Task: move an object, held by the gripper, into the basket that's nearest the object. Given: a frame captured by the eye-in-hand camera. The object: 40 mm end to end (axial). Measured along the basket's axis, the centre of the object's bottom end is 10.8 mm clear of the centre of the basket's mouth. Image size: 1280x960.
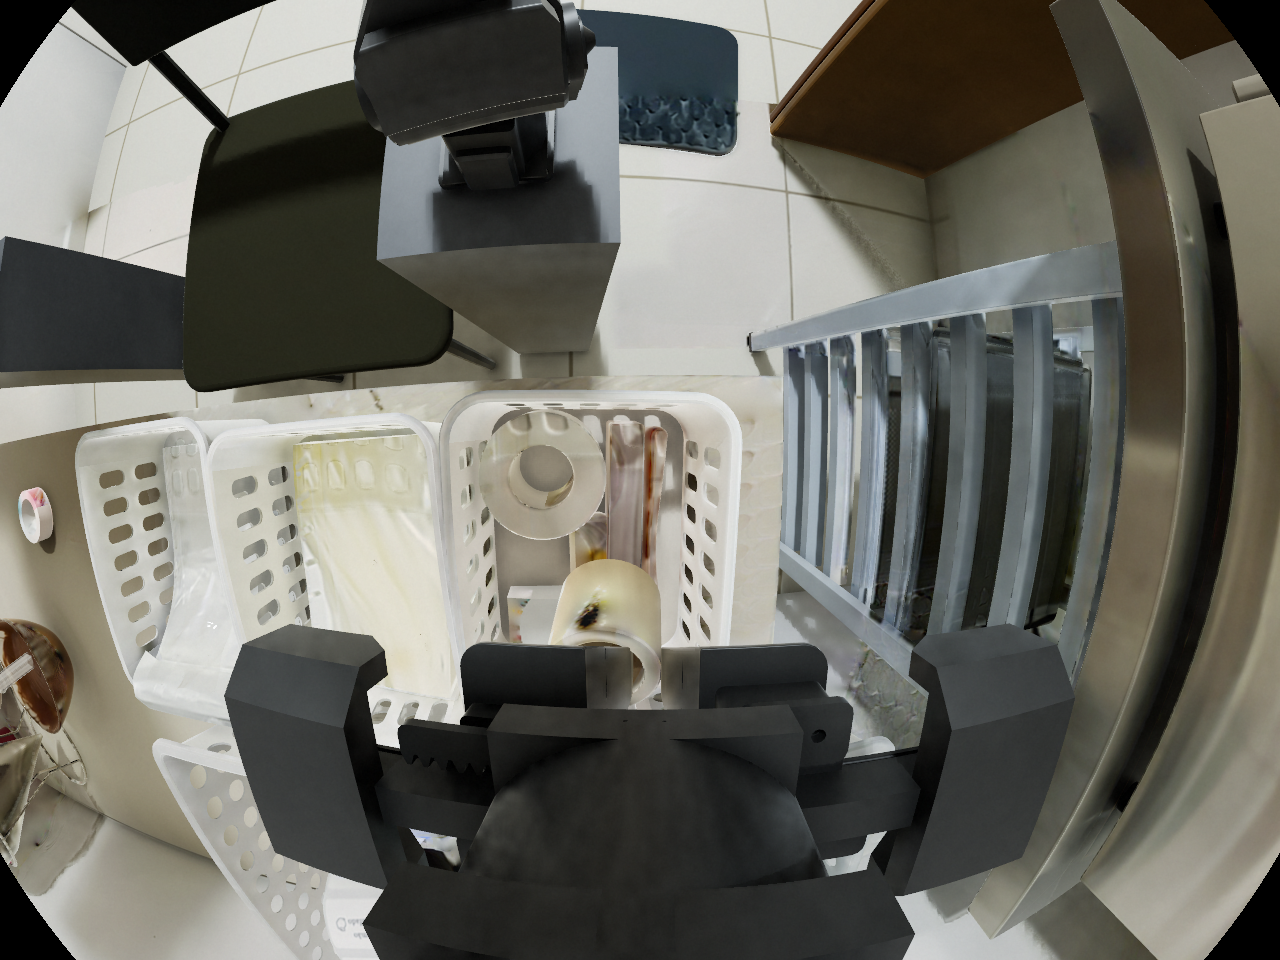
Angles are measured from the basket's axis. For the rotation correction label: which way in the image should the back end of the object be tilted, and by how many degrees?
Right, 9°
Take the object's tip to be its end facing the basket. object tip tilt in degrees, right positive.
9
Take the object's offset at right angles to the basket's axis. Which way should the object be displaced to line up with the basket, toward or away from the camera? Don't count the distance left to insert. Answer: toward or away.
toward
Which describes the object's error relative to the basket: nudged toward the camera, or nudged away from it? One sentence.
It's nudged away from the camera.
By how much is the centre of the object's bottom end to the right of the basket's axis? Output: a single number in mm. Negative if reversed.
6.5
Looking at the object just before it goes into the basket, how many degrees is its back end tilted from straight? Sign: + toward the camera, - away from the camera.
-14°
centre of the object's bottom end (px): [610, 600]
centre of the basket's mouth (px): [592, 587]
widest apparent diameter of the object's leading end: 100 px
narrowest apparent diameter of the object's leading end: 78 px
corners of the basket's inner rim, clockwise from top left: [446, 401], [735, 403], [713, 725], [475, 733]
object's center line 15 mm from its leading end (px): [607, 625]
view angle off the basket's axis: 22°
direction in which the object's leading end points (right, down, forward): [0.02, -0.41, 0.91]
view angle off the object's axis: 38°
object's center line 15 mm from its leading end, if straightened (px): [613, 616]
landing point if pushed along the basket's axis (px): [608, 590]
